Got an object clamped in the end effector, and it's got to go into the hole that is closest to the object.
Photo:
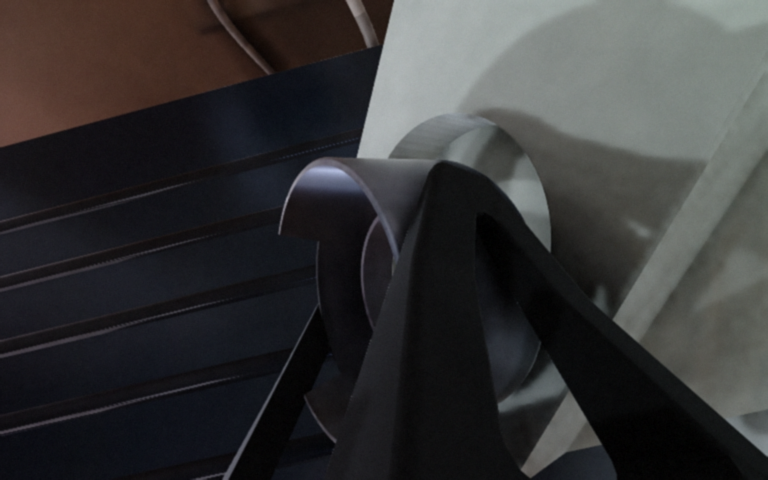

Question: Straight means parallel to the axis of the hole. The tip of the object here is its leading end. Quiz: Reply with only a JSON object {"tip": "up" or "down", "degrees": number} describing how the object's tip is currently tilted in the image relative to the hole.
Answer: {"tip": "up", "degrees": 2}
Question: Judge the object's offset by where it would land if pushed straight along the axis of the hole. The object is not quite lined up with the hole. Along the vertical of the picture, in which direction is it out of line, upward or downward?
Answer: Downward
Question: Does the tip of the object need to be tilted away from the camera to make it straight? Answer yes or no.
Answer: yes
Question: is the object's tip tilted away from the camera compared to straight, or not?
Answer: no
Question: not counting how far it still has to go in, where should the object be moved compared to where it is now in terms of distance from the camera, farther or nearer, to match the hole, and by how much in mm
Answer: farther, 2.0 mm
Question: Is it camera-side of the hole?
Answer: Yes.
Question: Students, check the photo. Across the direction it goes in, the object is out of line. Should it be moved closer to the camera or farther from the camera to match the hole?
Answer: Farther
